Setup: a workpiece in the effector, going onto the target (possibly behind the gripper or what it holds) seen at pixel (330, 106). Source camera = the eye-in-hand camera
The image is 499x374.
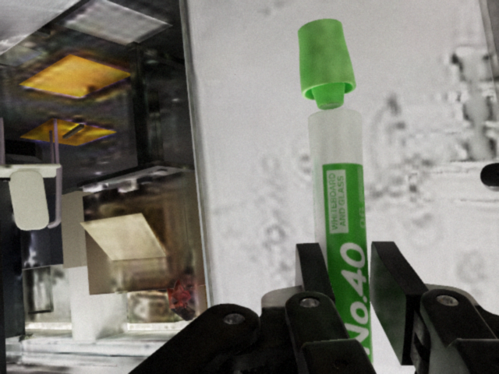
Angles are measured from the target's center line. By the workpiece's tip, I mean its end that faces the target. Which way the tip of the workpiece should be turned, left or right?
It should be turned to the left.
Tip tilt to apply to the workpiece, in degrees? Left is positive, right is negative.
+5°
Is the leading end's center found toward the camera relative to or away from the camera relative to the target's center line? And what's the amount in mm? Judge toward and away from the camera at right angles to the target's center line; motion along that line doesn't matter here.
2.7 mm away
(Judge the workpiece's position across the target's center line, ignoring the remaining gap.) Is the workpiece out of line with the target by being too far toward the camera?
No
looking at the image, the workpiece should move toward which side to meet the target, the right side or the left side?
the left side
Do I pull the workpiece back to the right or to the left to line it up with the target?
left
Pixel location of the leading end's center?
(334, 116)
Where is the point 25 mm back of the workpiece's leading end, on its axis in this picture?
(337, 187)
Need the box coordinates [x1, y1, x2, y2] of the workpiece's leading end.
[307, 107, 361, 123]
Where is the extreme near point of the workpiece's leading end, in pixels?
(333, 108)
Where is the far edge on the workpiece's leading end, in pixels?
(335, 123)
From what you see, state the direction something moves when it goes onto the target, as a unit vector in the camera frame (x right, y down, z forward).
[-0.11, -0.98, 0.14]
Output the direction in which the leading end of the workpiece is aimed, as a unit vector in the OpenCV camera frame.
[-0.02, -0.99, 0.15]
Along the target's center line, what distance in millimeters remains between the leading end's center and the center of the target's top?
2.8 mm
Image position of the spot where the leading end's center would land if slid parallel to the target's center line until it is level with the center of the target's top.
(333, 108)
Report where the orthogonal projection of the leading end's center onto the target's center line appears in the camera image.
(331, 114)
